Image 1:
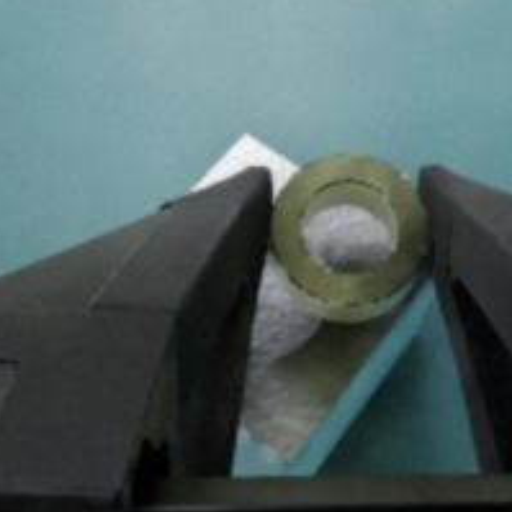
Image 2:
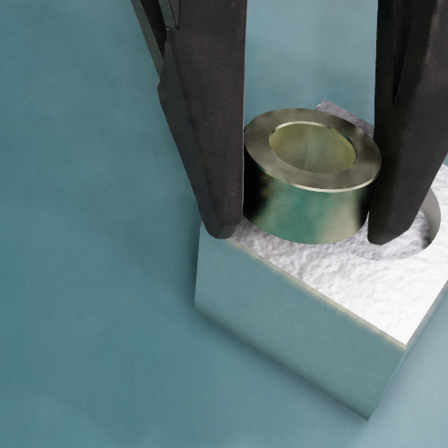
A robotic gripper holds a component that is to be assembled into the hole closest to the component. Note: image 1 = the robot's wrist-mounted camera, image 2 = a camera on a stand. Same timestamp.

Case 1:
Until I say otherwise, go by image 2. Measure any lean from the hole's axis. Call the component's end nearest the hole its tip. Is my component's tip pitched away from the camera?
No.

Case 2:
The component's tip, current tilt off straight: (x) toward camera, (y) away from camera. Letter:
x

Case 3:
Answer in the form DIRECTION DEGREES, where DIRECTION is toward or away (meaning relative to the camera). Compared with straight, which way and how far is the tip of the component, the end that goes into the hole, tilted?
toward 12

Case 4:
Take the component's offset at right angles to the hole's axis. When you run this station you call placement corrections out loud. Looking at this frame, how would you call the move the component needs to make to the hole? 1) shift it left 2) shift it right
2

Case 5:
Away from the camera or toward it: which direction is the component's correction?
Away from the camera.
